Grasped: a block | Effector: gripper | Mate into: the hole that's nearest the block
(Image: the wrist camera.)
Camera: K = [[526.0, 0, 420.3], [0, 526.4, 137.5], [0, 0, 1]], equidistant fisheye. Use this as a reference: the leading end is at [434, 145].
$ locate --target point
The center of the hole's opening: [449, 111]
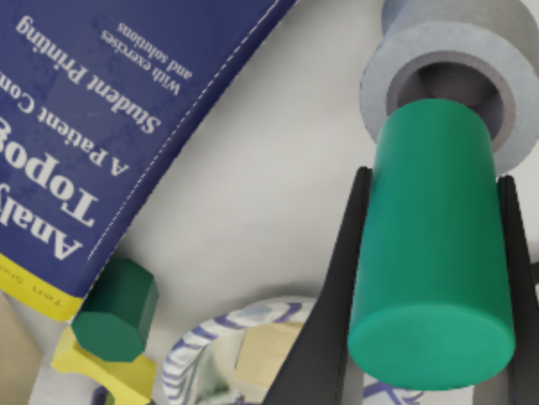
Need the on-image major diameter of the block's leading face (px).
113

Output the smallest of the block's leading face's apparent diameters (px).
92

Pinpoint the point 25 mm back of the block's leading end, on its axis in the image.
[433, 212]

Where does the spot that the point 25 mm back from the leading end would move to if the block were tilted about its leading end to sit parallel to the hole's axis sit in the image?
[415, 209]

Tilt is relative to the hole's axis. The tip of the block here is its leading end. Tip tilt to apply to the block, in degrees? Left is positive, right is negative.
-9°

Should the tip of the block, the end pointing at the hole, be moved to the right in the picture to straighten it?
Yes

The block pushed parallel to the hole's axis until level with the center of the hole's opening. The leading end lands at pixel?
[444, 110]

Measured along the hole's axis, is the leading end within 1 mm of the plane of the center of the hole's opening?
No

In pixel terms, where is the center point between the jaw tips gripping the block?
[439, 181]

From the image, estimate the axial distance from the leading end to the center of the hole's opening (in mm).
18

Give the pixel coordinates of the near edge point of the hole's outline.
[463, 63]
